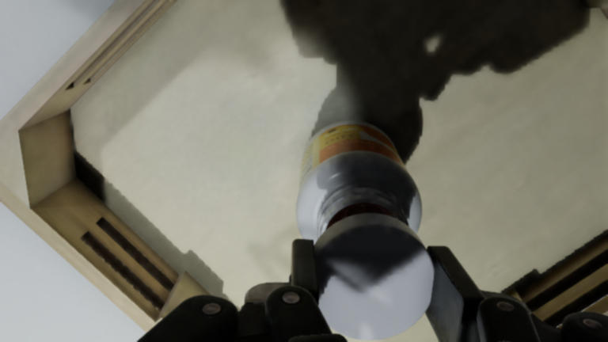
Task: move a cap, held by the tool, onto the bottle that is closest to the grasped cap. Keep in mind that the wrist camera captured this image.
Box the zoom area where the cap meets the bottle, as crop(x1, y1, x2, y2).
crop(260, 132, 470, 342)
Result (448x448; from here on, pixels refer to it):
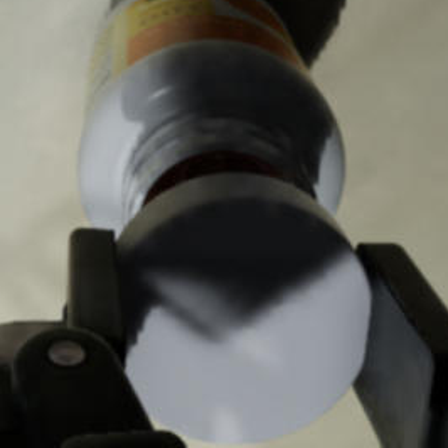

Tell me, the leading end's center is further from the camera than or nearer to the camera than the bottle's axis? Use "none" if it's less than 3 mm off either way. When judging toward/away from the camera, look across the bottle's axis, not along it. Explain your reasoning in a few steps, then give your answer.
Leading end at [229, 293], bottle at [221, 229]
Gap along the axis ≈ 31.3 mm
Pushed straight on, it lands at [213, 210]
Its miss has a component of 20.3 px nearer to the camera
Scale that way ≈ 4.89 px/mm
Offset = 20.3 / 4.89 = 4.2 mm
So: nearer

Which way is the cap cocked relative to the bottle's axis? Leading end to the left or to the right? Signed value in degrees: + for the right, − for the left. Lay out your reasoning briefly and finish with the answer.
Leading end at [229, 293]
10 mm back along its center line: [239, 323]
If it were straight, that would be at [235, 326]
The difference has a component of 4.1 px to the right
At about 6.72 px/mm, that's 4.1 / 6.72 = 0.6 mm
Its rear end leans asin(0.6 / 10) = 3° that way, so its leading end points to the left
So: -3

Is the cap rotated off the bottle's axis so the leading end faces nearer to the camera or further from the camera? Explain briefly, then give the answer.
Leading end at [229, 293]
10 mm back along its center line: [239, 323]
If it were straight, that would be at [235, 326]
The difference has a component of 2.7 px nearer to the camera
At about 5.93 px/mm, that's 2.7 / 5.93 = 0.5 mm
Its rear end leans asin(0.5 / 10) = 3° that way, so its leading end points further from the camera
So: further
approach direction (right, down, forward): [0.03, -0.31, 0.95]
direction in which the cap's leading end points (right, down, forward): [-0.02, -0.25, 0.97]
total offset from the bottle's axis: 4.2 mm
